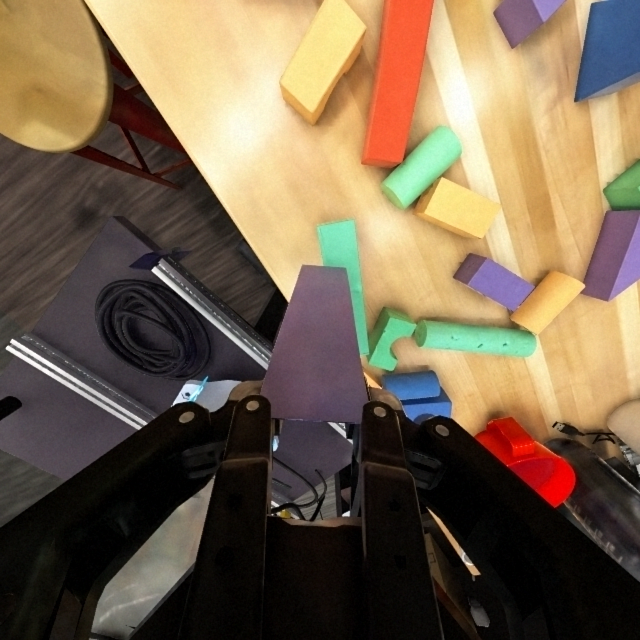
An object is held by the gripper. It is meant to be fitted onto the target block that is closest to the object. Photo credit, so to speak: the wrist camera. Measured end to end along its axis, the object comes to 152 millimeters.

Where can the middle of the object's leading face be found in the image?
(320, 305)

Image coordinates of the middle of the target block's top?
(346, 297)

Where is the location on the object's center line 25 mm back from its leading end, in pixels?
(320, 319)

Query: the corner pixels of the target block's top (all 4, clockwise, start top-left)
(316, 225), (355, 218), (370, 355), (338, 359)

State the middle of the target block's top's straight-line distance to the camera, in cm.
26.8 cm

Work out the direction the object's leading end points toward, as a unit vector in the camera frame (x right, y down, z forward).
[0.00, -0.51, 0.86]

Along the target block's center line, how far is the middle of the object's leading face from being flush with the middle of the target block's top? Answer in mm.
Hard to tell at this size: probably 21 to 49 mm. A closer look would settle it.

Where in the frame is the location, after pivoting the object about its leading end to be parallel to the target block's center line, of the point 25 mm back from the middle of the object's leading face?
(320, 315)

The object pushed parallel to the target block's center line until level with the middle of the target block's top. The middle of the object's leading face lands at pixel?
(320, 292)

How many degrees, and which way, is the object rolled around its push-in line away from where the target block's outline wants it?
14° clockwise.

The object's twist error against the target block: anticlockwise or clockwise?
The twist error is clockwise.

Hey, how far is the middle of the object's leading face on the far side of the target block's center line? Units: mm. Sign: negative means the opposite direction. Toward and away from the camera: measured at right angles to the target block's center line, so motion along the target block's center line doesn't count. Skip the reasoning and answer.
-10.1

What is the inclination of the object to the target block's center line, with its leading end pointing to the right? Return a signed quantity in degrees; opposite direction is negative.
2

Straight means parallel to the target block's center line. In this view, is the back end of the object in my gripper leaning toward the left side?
Yes

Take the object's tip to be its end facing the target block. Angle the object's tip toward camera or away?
away

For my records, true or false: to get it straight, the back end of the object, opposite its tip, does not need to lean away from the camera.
True
